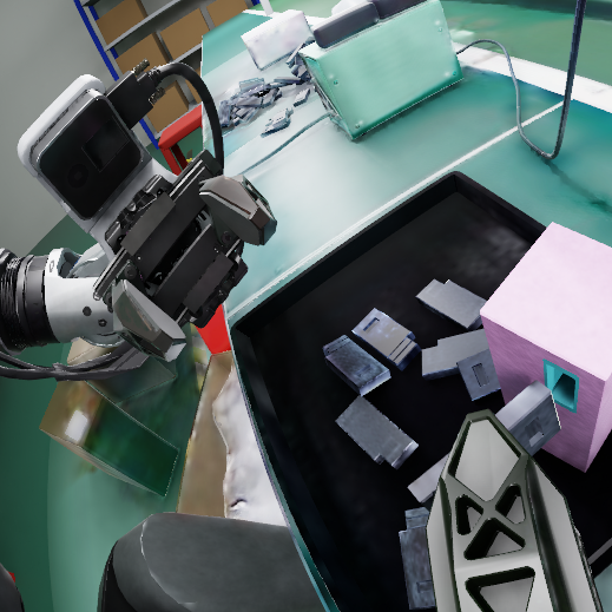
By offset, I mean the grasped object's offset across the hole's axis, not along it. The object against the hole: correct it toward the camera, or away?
toward the camera
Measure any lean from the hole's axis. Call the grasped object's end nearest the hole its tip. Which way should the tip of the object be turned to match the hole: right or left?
Left
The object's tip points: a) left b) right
b
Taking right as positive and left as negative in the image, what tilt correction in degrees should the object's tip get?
-13.6°
